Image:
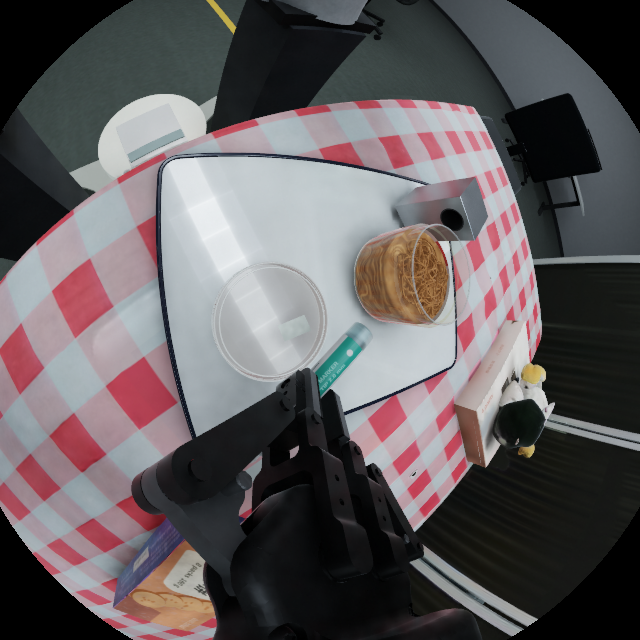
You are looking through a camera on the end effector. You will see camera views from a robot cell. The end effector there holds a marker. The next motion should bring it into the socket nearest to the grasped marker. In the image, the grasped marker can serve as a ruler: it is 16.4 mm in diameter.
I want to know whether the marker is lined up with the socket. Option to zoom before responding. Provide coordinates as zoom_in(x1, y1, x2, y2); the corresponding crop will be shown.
zoom_in(260, 140, 560, 440)
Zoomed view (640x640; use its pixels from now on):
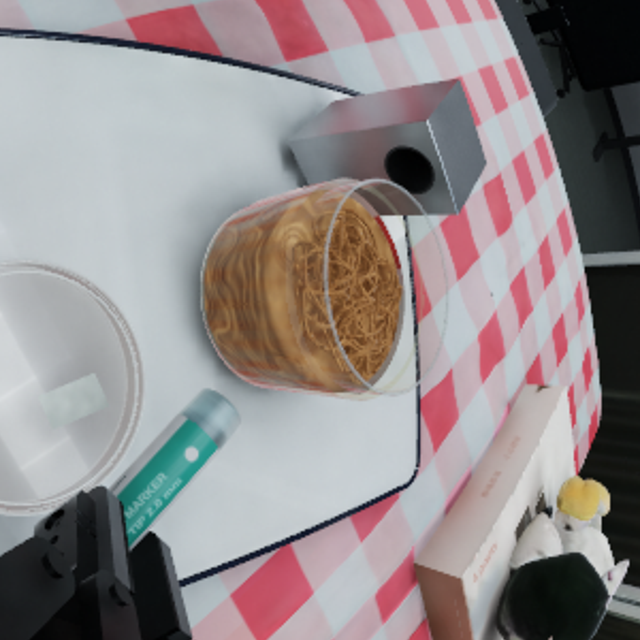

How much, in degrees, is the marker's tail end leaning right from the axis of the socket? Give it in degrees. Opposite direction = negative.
-1

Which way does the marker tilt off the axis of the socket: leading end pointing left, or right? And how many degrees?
Right, 1 degree

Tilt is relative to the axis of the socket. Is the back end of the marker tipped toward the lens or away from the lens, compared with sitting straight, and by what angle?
Away from the lens, 4°

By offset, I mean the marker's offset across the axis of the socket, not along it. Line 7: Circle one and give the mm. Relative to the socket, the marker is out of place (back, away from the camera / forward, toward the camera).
Back, away from the camera, 7.4 mm

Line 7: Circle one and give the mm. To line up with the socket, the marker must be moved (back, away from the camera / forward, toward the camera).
Forward, toward the camera, 7.4 mm
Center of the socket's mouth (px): [409, 170]
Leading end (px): [223, 404]
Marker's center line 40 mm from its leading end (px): [131, 506]
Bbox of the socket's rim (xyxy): [387, 148, 431, 191]
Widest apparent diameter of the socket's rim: 50 px
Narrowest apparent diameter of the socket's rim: 37 px
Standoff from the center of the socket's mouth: 126.7 mm
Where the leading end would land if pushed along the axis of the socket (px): [401, 181]
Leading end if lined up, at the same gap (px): [229, 396]
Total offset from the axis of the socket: 7.4 mm
